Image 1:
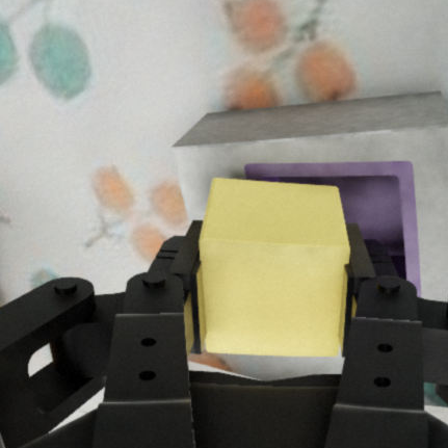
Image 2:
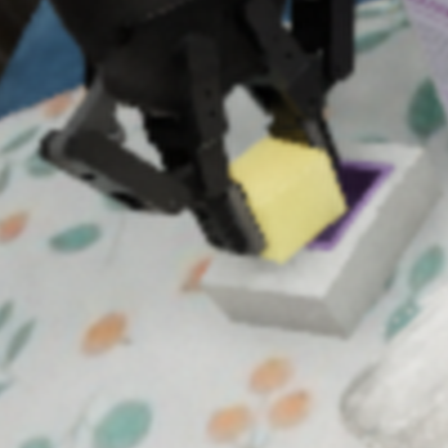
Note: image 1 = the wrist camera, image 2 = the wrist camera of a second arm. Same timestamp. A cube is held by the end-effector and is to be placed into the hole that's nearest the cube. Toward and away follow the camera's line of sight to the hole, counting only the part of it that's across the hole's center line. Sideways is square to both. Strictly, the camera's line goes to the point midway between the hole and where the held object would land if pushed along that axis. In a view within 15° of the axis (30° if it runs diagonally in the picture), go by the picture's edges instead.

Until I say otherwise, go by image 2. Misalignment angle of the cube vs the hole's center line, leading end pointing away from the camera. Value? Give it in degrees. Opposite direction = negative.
-6
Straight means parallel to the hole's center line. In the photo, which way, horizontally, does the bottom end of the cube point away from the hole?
Left
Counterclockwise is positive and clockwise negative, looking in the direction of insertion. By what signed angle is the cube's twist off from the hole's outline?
-10°
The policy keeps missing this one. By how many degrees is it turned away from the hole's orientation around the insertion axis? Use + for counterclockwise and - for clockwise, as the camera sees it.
-10°
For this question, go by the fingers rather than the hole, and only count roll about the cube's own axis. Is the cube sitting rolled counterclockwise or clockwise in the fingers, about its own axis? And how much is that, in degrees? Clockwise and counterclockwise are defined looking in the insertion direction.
0°
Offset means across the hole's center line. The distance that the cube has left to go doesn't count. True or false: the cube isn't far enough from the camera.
True
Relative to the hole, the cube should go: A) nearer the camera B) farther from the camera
B
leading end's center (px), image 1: (275, 235)
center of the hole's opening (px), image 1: (336, 236)
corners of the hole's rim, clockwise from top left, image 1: (260, 178), (398, 168), (407, 289), (282, 293)
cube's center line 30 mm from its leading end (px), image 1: (272, 295)
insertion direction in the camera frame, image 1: [0.18, -0.29, 0.94]
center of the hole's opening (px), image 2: (316, 201)
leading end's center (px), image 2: (283, 227)
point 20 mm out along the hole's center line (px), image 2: (299, 174)
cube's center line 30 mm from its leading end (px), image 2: (265, 176)
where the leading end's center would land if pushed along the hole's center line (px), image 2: (287, 232)
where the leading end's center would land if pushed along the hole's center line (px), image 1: (278, 229)
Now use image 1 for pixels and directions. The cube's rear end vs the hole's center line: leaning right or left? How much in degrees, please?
right, 10°
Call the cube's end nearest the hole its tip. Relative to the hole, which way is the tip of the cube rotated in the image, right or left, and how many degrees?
Left, 10 degrees
